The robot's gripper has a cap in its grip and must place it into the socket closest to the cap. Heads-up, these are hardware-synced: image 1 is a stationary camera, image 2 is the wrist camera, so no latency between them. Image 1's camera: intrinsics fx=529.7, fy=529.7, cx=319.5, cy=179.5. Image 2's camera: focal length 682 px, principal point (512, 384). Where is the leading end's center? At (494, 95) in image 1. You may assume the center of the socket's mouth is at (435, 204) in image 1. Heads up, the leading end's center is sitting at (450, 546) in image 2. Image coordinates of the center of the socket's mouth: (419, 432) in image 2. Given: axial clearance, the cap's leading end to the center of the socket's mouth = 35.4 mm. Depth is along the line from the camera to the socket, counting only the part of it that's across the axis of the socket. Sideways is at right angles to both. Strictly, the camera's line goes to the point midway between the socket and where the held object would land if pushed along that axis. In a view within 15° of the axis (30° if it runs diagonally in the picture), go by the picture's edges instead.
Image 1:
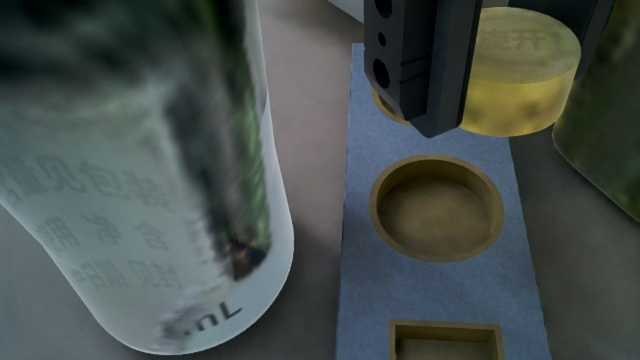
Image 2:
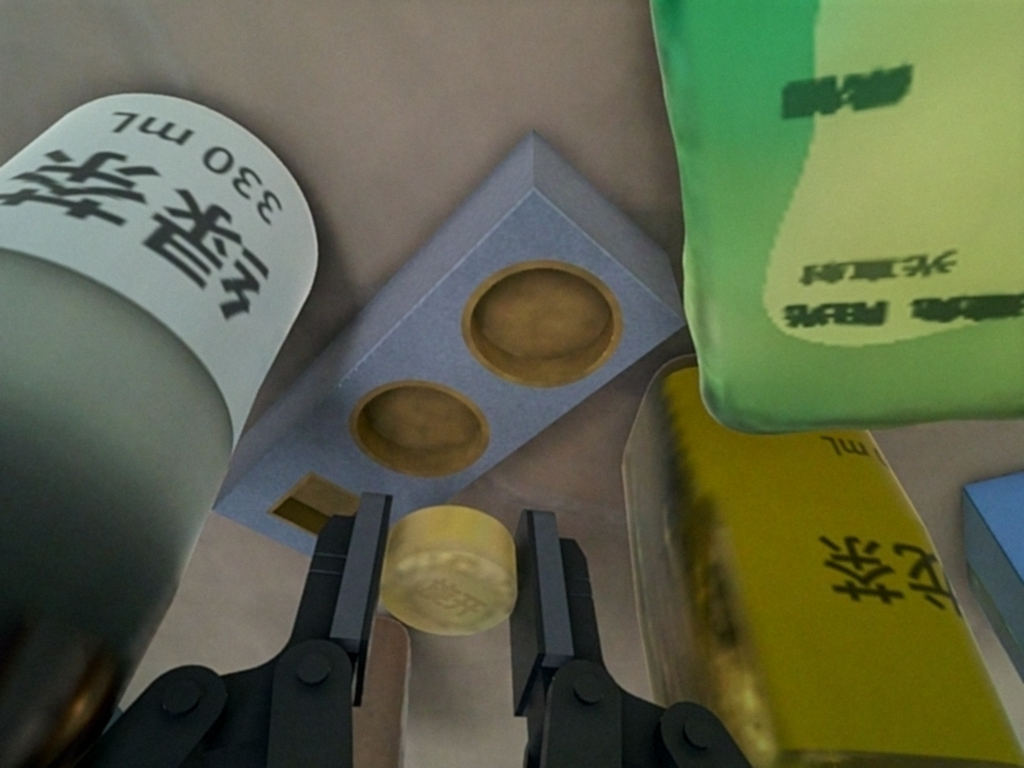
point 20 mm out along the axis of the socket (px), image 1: (446, 158)
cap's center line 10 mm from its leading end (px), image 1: (503, 59)
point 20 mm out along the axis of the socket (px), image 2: (409, 489)
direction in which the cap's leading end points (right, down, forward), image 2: [-0.01, -0.60, 0.80]
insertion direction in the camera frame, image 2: [0.02, -0.66, 0.75]
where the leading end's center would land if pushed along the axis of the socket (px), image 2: (461, 436)
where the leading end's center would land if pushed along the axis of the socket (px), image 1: (467, 187)
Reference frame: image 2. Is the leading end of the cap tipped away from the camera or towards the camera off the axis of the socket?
away
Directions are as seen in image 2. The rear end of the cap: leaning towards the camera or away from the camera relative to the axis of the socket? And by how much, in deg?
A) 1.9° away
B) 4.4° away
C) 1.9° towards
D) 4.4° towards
D
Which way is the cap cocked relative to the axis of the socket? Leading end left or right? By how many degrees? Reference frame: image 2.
0.7° left
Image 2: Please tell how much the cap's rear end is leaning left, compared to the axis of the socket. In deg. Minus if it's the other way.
-0.7
